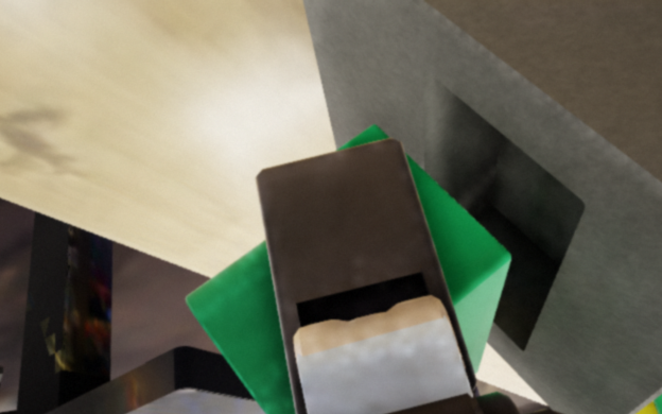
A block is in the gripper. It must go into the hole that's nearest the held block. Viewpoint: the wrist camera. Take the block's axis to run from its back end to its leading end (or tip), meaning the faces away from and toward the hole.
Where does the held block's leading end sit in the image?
(435, 270)
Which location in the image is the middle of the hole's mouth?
(482, 236)
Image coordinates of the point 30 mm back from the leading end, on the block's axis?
(312, 368)
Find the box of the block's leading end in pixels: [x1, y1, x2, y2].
[373, 120, 513, 372]
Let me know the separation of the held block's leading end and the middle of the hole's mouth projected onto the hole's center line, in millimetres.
13 mm
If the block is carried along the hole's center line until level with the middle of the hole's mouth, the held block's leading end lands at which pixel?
(485, 230)
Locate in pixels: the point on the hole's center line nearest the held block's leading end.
(433, 275)
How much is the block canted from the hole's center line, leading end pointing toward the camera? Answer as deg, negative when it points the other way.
0.7
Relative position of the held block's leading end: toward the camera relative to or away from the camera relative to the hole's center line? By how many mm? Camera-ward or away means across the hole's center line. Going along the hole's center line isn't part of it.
toward, 3 mm
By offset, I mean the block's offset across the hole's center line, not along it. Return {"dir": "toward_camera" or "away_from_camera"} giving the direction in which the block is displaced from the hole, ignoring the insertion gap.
{"dir": "toward_camera"}
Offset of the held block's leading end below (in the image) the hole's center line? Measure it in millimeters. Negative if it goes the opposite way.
0
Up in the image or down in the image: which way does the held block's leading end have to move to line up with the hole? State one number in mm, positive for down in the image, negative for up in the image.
0
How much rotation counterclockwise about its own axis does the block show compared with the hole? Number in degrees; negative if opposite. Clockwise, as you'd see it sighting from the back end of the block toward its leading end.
-1.5
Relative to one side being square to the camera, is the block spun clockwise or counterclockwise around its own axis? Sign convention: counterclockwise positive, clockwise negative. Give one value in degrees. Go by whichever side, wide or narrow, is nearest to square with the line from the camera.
18.1
